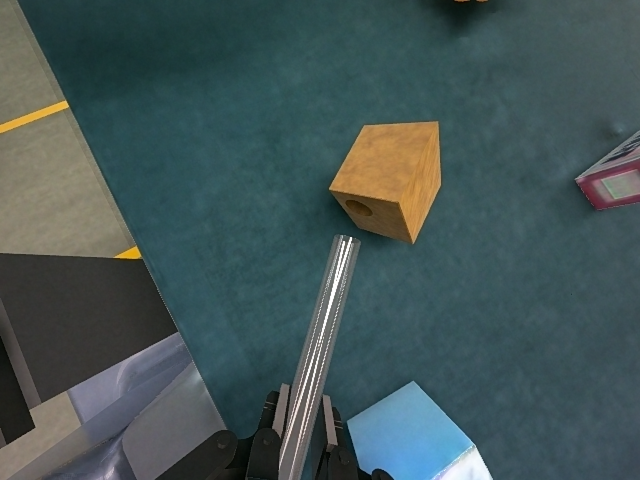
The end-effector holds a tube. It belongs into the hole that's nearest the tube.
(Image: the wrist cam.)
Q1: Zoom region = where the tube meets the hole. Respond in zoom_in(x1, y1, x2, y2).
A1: zoom_in(290, 190, 460, 360)
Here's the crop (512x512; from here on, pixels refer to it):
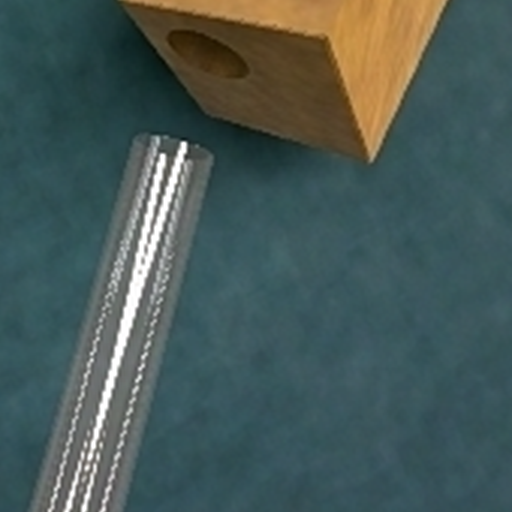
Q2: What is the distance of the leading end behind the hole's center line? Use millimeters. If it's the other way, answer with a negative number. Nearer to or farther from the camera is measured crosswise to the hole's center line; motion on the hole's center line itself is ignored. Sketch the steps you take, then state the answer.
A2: Leading end at (173, 147), hole at (207, 55)
Gap along the axis ≈ 27.0 mm
Pushed straight in, it lands at (222, 54)
Its miss has a component of 7.8 px toward the viewer
Scale that way ≈ 1.48 px/mm
Offset = 7.8 / 1.48 = 5.3 mm
So: -5.3
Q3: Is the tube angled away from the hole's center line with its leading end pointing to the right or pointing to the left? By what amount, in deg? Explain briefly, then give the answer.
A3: Leading end at (173, 147)
50 mm back along its center line: (118, 353)
If it were straight, that would be at (76, 335)
The difference has a component of 45.4 px to the right
At about 4.39 px/mm, that's 45.4 / 4.39 = 10.3 mm
Its back end leans asin(10.3 / 50) = 12° that way, so its leading end points to the left
So: 12° left
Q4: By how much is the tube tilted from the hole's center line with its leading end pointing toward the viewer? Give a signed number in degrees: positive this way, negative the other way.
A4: -1
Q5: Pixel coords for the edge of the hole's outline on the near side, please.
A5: (214, 39)
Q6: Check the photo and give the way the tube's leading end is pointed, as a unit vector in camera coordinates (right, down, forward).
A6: [0.28, -0.94, 0.18]
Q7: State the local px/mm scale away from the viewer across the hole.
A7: 1.4
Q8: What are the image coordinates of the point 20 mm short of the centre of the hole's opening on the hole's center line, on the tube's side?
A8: (172, 121)
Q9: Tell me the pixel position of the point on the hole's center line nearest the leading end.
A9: (159, 145)
